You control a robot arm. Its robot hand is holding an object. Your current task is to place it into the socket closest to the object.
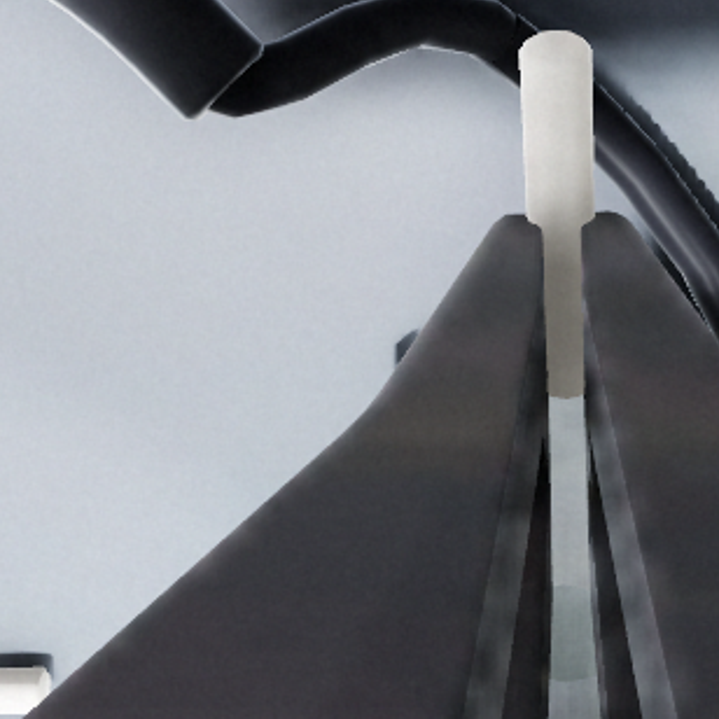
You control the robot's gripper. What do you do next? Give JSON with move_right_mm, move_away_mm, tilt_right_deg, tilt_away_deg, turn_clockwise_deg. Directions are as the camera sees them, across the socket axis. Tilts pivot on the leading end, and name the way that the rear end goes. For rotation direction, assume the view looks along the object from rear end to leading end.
{"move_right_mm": 0.7, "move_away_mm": 0.3, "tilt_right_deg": 3, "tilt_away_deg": 0, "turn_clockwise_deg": 0}
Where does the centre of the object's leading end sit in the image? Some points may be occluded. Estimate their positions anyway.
[566, 381]
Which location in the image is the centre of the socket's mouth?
[565, 631]
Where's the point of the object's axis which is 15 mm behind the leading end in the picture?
[560, 210]
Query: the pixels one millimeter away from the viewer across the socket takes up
10.4
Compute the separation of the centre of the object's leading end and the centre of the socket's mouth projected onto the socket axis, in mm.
26.2 mm
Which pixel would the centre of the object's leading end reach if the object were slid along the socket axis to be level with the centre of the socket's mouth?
[556, 634]
